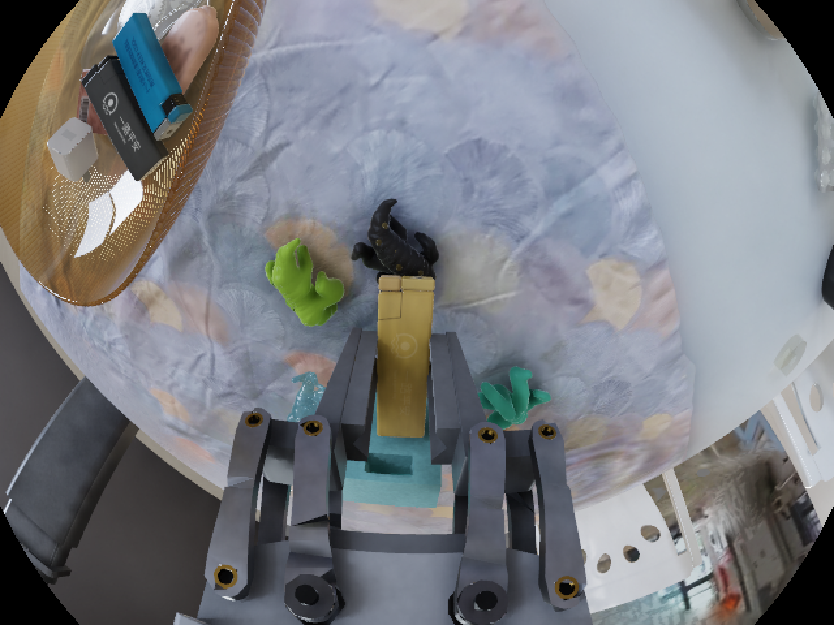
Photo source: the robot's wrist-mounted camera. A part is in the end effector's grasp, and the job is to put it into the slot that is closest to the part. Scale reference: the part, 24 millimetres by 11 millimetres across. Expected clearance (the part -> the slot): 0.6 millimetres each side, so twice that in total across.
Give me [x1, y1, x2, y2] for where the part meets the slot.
[260, 280, 500, 520]
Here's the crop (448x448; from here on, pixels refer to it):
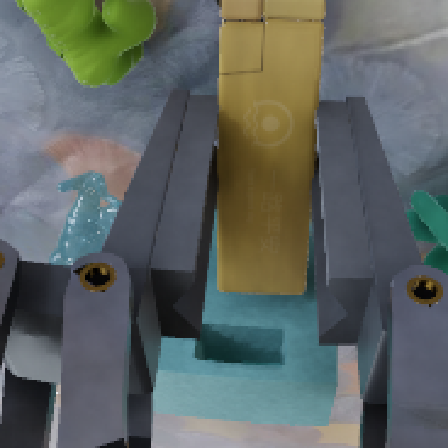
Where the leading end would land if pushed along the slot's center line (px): (261, 300)
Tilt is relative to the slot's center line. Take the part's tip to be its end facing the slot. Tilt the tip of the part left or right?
Right
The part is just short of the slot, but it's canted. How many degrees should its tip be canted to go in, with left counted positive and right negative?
-2°
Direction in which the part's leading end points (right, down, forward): [-0.05, 0.97, 0.23]
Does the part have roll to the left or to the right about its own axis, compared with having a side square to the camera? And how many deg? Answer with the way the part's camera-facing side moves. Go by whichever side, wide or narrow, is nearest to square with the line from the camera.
1 deg right
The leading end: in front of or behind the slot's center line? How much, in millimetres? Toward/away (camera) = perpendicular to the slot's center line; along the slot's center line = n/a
14.9 mm behind
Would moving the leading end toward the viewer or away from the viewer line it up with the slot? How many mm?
14.9 mm toward
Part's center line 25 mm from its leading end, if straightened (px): (261, 228)
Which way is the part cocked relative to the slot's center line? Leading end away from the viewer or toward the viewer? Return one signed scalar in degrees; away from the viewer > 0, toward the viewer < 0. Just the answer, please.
-20
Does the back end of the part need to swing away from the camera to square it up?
No
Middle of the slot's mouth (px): (241, 344)
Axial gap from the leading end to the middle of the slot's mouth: 8.0 mm
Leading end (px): (261, 284)
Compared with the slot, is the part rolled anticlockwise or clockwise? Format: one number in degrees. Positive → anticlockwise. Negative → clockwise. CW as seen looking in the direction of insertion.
4
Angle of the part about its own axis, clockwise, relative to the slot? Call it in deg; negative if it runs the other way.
-4
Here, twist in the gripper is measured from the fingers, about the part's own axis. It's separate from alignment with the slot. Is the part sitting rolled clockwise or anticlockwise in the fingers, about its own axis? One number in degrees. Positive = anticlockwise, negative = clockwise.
1
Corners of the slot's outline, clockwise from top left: (198, 322), (288, 329), (286, 366), (192, 359)
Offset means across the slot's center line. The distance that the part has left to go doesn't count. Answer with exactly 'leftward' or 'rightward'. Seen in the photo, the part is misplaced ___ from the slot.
rightward
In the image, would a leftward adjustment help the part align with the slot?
Yes
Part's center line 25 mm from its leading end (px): (264, 206)
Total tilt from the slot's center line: 20 deg
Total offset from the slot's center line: 16.0 mm
